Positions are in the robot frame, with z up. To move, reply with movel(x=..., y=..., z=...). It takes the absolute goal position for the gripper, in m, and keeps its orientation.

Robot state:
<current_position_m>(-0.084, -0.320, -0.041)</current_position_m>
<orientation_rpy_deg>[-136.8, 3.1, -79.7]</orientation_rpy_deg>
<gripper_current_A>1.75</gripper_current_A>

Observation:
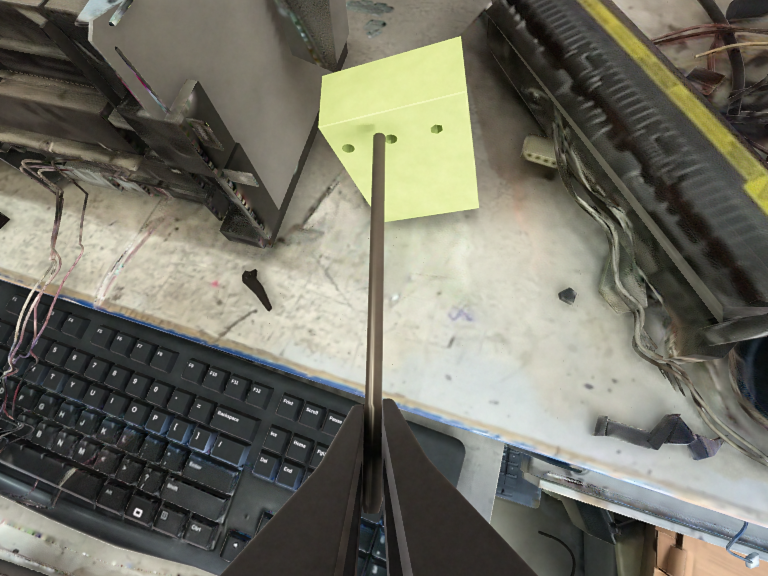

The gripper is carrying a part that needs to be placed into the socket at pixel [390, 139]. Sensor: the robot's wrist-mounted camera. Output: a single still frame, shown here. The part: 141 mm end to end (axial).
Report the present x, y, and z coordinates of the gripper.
(-0.084, -0.320, -0.041)
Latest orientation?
[-136.8, 3.1, -79.7]
